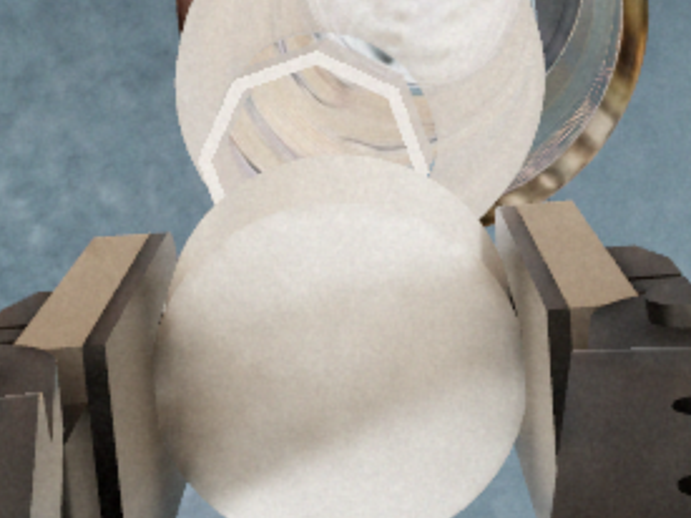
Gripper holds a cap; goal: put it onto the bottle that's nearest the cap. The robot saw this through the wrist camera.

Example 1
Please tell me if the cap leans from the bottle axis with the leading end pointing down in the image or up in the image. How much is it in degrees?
Up, 5 degrees
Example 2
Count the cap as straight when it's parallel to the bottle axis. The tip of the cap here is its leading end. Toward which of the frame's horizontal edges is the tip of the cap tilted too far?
Toward the top edge
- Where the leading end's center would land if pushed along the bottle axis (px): (368, 229)
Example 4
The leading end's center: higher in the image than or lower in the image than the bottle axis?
Lower
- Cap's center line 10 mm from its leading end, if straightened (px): (328, 355)
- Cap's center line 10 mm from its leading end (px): (339, 366)
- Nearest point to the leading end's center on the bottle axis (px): (270, 242)
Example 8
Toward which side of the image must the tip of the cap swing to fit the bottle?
Right
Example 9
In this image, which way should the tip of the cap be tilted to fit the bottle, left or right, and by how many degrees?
Right, 5 degrees
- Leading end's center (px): (340, 319)
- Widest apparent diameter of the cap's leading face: 344 px
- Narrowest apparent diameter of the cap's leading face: 319 px
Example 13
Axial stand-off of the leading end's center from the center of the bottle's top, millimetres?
Hard to tell when looking along the axis: about 24 to 42 mm. A side view would help.
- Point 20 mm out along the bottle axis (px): (289, 208)
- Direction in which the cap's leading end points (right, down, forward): [-0.02, -0.25, 0.97]
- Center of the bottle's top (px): (312, 166)
